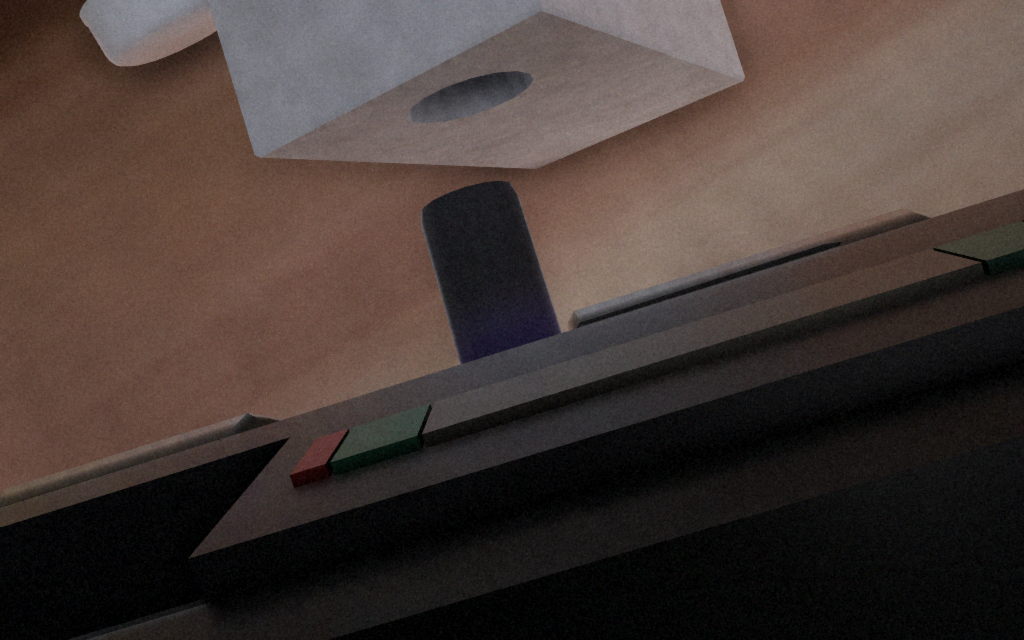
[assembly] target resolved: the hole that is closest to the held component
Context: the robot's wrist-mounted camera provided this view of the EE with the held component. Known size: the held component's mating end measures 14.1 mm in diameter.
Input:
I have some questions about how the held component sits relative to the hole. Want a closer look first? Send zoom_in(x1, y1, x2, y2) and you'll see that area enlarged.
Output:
zoom_in(230, 0, 670, 440)
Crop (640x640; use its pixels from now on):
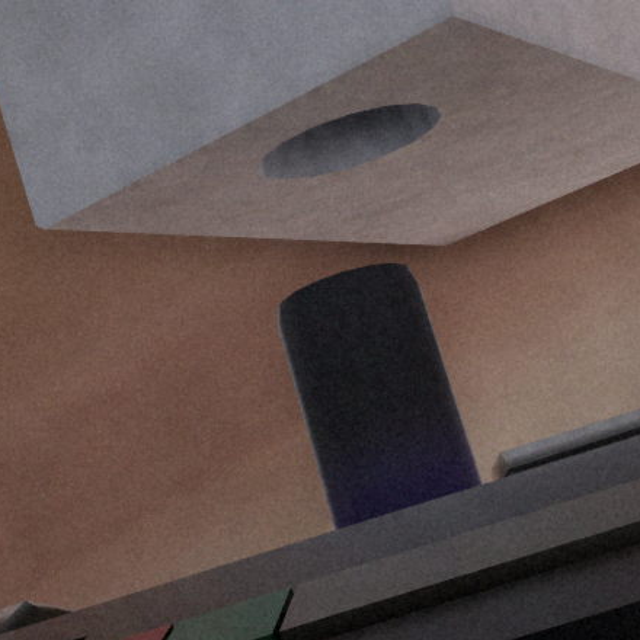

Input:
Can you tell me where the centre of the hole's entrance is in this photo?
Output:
(349, 143)

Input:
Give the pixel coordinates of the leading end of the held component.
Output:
(344, 290)

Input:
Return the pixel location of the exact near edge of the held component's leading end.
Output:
(336, 272)

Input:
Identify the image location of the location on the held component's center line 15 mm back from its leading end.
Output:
(391, 440)

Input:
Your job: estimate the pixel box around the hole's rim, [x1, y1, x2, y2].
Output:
[257, 103, 441, 179]

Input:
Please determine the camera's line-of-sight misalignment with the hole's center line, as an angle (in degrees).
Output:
75°

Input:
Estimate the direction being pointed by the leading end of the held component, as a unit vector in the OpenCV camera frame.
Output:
[-0.30, -0.95, 0.12]

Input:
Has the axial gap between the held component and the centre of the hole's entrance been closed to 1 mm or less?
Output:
no

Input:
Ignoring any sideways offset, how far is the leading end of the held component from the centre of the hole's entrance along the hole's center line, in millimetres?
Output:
13.3 mm

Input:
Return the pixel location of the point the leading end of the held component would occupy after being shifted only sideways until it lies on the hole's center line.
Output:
(391, 276)

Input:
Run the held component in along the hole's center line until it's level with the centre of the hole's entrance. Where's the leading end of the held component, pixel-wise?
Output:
(302, 157)

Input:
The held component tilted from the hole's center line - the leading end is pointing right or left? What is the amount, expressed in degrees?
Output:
0°

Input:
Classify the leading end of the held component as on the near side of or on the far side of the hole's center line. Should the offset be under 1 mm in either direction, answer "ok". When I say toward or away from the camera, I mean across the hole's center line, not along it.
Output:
ok

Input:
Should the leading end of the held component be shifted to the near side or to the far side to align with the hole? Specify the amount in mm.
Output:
far side, 0.2 mm

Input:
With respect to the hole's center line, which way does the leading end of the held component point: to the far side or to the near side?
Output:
far side

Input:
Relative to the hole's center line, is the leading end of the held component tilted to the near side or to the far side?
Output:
far side
